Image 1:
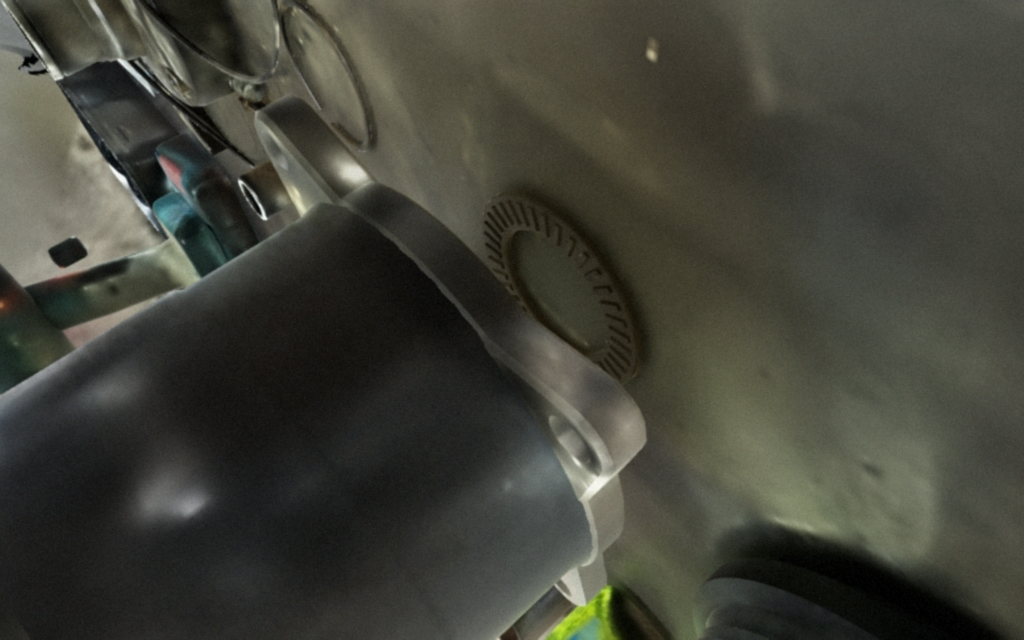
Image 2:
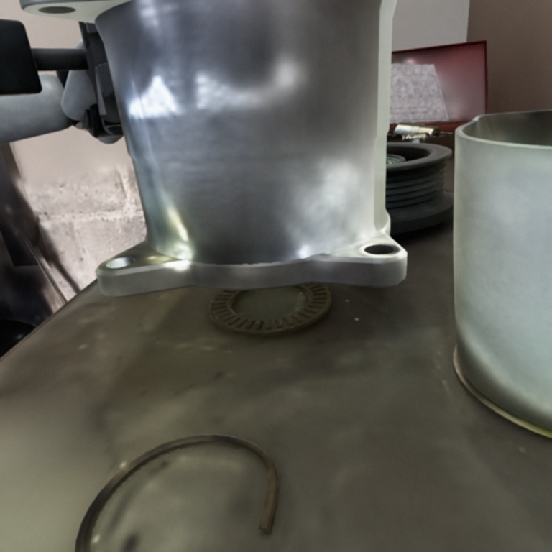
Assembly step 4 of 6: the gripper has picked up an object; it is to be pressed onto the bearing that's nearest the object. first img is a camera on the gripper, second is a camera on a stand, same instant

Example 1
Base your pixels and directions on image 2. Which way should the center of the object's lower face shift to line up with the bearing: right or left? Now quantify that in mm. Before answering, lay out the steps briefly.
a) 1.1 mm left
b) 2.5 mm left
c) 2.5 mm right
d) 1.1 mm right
Leading end at (268, 241), bearing at (269, 297)
Gap along the axis ≈ 32.2 mm
Pushed straight on, it lands at (274, 298)
Its miss has a component of 4.7 px right
Scale that way ≈ 1.85 px/mm
Offset = 4.7 / 1.85 = 2.5 mm
Final answer: b
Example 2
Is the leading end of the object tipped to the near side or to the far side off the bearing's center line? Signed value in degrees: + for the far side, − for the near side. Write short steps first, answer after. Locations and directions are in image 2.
If it were straight, the object would be seen about 71° from end-on
It's seen about 71° from end-on
Its rear end leans 71 - 71 = 0°
Final answer: 0
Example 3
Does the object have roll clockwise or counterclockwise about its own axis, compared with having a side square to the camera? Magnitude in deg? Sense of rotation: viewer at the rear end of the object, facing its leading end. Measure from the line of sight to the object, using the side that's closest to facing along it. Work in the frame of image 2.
Clockwise, 11 degrees
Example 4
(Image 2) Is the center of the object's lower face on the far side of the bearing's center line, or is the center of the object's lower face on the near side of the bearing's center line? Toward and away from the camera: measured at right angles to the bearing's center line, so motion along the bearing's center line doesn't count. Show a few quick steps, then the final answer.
Image 2: leading end at (268, 241), bearing at (269, 297)
Image 1: leading end at (463, 361), bearing at (551, 296)
Let g be the gap along the axis, d the offset away from image 2's camera, and s the offset to the right in image 2
s ≈ 2.5 mm
In image 2 it looks 28.0 mm out along the axis: 0.89 g + 0.45 d = 28.0
In image 1 it looks 0.4 mm across the axis (down is positive): 0.77 d + 0.63 s = 0.4
Solving: g = 32.2 mm, d = -1.5 mm
Final answer: Near side
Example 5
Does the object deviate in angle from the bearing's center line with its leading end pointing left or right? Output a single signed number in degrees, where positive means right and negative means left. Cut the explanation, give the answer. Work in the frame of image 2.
-1
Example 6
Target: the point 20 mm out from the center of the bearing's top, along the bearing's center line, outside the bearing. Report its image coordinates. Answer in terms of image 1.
(498, 334)
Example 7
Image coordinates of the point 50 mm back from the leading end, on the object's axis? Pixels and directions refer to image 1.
(311, 476)
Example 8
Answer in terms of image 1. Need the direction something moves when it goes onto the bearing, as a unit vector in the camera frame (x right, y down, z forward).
[0.76, -0.55, 0.36]
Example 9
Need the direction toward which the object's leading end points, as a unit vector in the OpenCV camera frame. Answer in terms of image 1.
[0.75, -0.56, 0.35]
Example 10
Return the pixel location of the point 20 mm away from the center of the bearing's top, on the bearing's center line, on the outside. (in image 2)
(265, 263)
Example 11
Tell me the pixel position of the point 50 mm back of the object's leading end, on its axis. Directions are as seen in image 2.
(258, 138)
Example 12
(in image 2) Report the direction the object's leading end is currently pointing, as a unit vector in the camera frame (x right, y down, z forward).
[0.08, 0.91, 0.40]
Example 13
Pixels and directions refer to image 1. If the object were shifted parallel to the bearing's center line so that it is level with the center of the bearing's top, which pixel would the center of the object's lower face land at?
(548, 299)
